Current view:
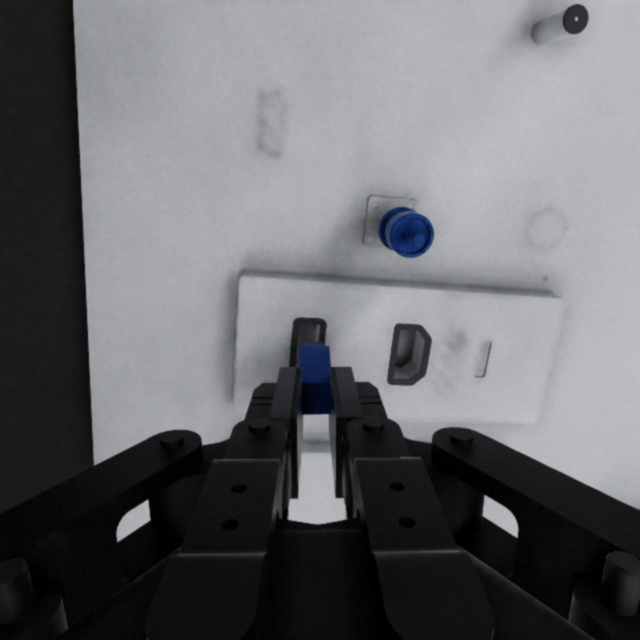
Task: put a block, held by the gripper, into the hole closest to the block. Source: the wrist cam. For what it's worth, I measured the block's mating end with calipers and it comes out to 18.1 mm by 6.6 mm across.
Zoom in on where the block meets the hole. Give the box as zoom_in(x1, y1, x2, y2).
zoom_in(260, 300, 380, 420)
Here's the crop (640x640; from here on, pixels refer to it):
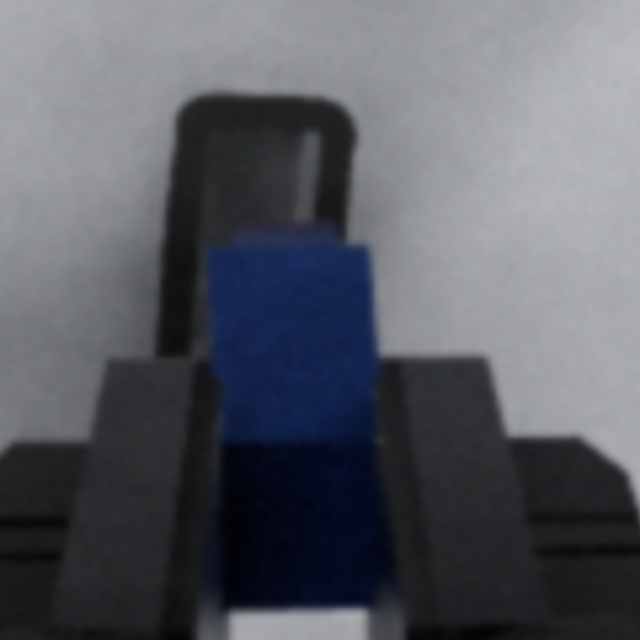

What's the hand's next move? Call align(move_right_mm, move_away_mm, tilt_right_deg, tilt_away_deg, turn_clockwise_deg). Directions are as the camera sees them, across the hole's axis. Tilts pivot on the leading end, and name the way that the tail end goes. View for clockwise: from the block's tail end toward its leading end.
align(-0.9, -3.0, 3, 4, 6)

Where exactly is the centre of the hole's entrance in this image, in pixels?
(253,270)

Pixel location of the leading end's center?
(286,356)

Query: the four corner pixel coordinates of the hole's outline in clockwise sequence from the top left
(207,125), (324,131), (297,410), (184,405)

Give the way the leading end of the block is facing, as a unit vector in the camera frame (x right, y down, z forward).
[-0.04, -0.25, 0.97]

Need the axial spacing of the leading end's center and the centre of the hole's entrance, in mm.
8.2 mm

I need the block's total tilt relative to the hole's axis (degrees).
5°
